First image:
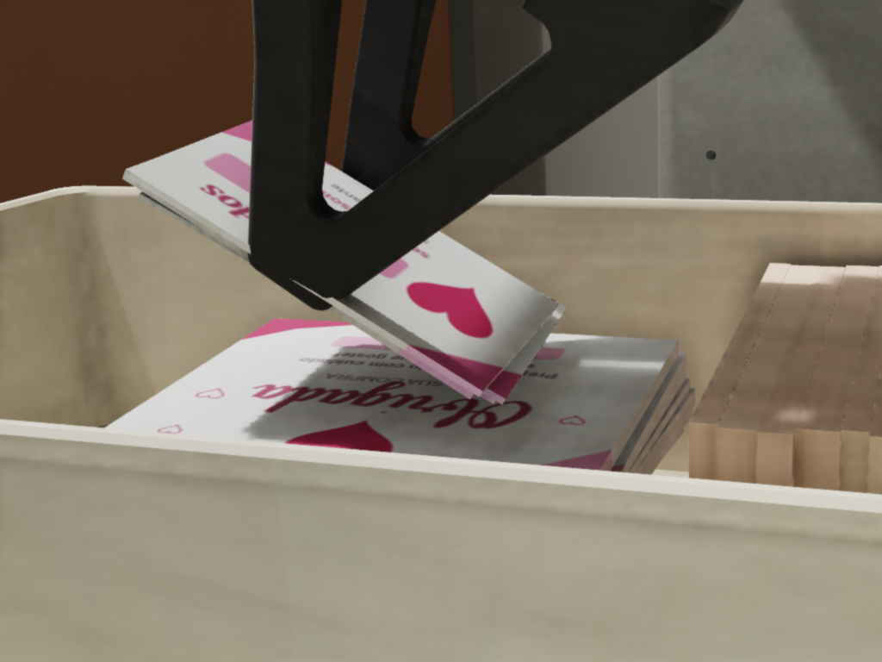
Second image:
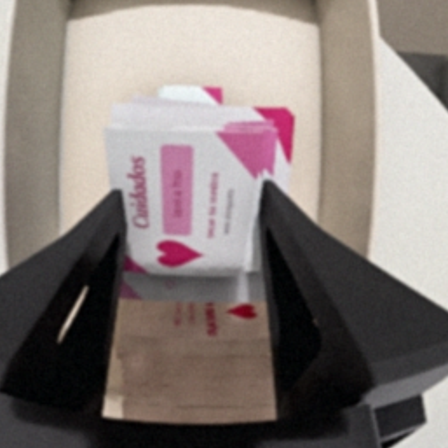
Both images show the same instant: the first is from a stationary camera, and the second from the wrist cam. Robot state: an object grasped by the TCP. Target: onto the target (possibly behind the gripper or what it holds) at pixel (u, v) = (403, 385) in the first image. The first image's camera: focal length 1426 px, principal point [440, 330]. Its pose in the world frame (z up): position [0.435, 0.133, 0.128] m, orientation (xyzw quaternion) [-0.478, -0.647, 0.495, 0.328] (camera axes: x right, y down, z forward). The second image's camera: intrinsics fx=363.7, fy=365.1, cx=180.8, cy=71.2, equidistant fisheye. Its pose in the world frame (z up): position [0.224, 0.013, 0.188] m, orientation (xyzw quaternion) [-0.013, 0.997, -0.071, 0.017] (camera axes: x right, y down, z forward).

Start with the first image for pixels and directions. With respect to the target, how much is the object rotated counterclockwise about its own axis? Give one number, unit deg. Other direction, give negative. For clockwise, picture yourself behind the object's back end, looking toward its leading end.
0
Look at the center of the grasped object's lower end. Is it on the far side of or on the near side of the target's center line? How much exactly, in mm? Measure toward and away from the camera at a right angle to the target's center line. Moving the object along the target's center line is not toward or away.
Far side, 3 mm
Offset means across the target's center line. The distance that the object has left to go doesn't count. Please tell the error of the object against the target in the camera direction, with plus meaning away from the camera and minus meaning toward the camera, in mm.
+3 mm
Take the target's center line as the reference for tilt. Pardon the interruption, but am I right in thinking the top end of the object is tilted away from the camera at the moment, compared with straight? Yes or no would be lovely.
No
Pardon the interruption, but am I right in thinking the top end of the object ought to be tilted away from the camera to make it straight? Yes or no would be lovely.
Yes
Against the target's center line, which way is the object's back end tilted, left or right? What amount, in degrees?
Right, 27°
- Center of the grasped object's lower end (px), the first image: [365, 259]
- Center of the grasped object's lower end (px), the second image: [201, 209]
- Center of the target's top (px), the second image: [197, 210]
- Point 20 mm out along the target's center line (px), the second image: [198, 224]
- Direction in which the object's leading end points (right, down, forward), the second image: [0.05, -0.37, 0.93]
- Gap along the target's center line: 22 mm
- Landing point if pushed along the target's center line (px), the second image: [200, 196]
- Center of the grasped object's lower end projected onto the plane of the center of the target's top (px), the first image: [373, 382]
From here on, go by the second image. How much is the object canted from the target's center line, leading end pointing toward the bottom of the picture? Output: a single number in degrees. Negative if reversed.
-30
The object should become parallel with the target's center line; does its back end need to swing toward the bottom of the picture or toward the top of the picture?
Up
